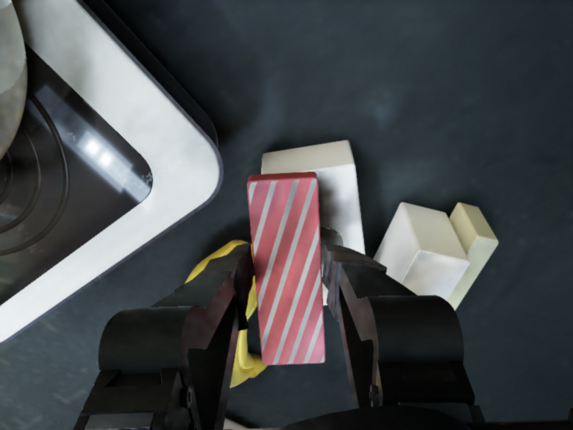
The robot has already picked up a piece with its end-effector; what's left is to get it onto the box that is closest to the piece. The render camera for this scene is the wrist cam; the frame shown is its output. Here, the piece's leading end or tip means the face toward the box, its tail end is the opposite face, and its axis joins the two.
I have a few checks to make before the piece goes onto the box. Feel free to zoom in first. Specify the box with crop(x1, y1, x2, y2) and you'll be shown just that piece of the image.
crop(140, 110, 410, 380)
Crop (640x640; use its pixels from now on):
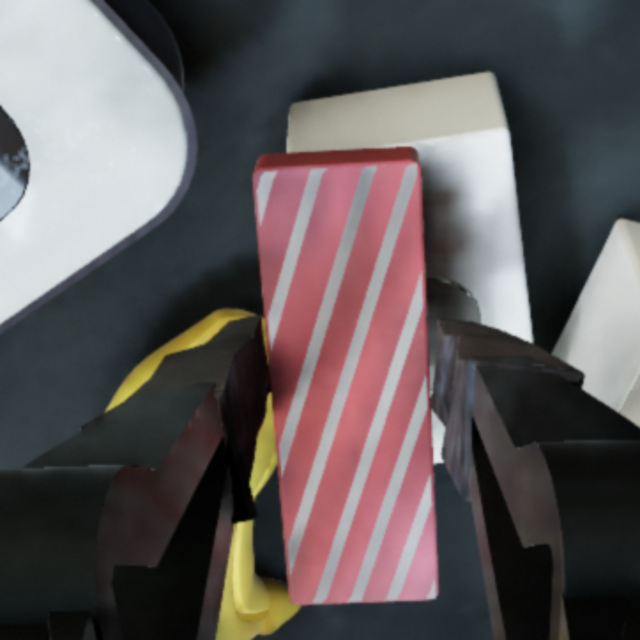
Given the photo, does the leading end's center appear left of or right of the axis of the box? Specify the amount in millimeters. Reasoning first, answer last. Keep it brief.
Leading end at (351, 373), box at (427, 324)
Gap along the axis ≈ 12.5 mm
Pushed straight on, it lands at (351, 326)
Its miss has a component of 76.0 px left
Scale that way ≈ 5.82 px/mm
Offset = 76.0 / 5.82 = 13.1 mm
So: left, 13.1 mm
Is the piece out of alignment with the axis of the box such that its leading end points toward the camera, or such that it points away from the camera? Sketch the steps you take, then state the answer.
If it were straight, the piece would be seen about 40° from end-on
It's seen about 24° from end-on
Its tail end leans 40 - 24 = 16° toward the camera, so its leading end points away from the camera
So: away
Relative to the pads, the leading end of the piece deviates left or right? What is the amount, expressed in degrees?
0°
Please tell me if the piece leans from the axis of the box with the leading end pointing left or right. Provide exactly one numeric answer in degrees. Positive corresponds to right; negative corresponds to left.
0
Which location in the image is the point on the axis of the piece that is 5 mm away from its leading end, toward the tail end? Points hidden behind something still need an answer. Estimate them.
(351, 386)
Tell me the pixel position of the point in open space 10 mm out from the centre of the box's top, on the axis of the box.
(430, 361)
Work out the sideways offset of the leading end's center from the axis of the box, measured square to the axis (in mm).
13.1 mm
